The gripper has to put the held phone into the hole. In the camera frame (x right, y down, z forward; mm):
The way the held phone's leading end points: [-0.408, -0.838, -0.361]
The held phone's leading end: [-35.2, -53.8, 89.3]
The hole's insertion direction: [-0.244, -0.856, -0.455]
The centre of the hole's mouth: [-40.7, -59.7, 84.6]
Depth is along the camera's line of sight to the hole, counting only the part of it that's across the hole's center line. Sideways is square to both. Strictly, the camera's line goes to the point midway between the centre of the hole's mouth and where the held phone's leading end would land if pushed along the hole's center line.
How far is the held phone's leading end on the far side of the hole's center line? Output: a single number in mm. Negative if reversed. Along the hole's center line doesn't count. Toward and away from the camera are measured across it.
0

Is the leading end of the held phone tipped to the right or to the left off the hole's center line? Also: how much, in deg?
left, 8 degrees

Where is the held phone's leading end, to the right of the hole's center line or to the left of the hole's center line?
right

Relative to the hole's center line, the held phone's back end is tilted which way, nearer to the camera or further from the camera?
nearer
